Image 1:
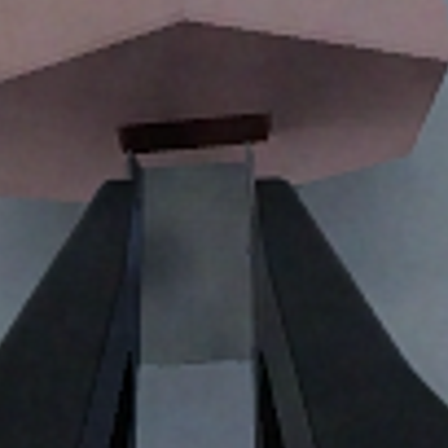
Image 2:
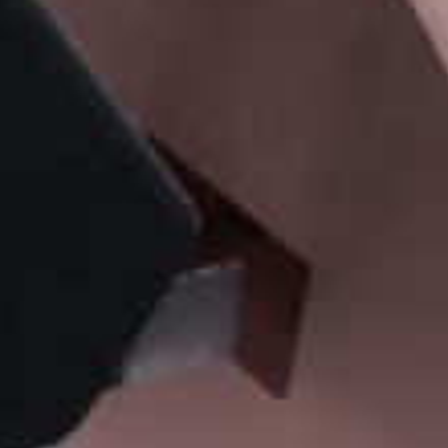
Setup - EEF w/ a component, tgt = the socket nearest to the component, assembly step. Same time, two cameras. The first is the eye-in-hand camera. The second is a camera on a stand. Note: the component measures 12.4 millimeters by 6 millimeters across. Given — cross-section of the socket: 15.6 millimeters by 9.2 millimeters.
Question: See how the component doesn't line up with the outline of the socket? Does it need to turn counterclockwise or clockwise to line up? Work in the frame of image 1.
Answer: clockwise
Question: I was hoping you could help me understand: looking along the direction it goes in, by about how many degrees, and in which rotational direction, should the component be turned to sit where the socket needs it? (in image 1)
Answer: 6.9° clockwise
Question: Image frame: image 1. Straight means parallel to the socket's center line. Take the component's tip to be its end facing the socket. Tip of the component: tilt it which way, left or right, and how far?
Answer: 3.7° to the left
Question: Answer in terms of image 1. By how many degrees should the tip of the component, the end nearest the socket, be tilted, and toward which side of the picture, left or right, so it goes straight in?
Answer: 3.7° to the left
